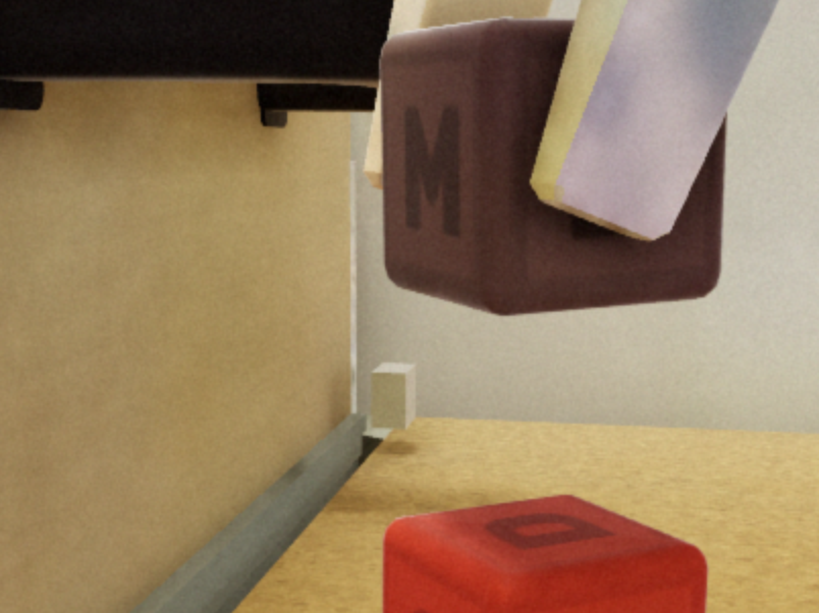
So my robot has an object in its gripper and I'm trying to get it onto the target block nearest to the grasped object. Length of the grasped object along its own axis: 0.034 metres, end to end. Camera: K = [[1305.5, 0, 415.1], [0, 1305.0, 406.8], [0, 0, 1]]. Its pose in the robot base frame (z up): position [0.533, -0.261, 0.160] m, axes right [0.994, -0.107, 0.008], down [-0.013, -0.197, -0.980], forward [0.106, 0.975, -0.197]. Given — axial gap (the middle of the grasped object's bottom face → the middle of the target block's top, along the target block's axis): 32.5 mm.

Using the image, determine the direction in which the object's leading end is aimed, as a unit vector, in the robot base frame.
[0.03, 0.02, -1.00]
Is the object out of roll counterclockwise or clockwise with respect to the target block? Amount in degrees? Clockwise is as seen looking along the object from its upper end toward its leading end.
clockwise, 3.4°
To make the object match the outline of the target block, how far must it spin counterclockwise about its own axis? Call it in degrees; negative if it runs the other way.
+3.4
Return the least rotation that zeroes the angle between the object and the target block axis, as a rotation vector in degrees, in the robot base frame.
[-1, 1, 0]
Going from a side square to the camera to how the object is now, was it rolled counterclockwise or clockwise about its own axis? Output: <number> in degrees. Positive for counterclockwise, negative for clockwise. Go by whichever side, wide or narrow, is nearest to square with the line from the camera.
+30.3
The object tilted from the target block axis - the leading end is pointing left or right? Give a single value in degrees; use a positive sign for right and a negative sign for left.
+1.1
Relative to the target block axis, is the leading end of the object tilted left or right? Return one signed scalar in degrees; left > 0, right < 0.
-1.1
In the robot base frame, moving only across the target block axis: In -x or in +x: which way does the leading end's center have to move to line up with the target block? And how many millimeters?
+x, 0.2 mm
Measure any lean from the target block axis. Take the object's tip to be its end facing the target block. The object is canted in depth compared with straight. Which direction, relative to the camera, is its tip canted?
Away from the camera
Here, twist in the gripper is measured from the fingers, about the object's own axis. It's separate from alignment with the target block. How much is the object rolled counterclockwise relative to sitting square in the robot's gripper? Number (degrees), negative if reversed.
-5.1
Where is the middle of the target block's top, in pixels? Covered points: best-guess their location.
(540, 529)
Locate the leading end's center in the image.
(545, 294)
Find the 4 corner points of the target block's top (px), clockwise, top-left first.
(384, 514), (570, 489), (709, 545), (503, 580)
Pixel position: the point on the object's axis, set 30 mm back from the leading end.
(547, 61)
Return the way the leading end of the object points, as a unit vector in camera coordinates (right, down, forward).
[0.01, 0.97, 0.22]
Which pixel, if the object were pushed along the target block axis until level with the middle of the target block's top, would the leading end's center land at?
(539, 529)
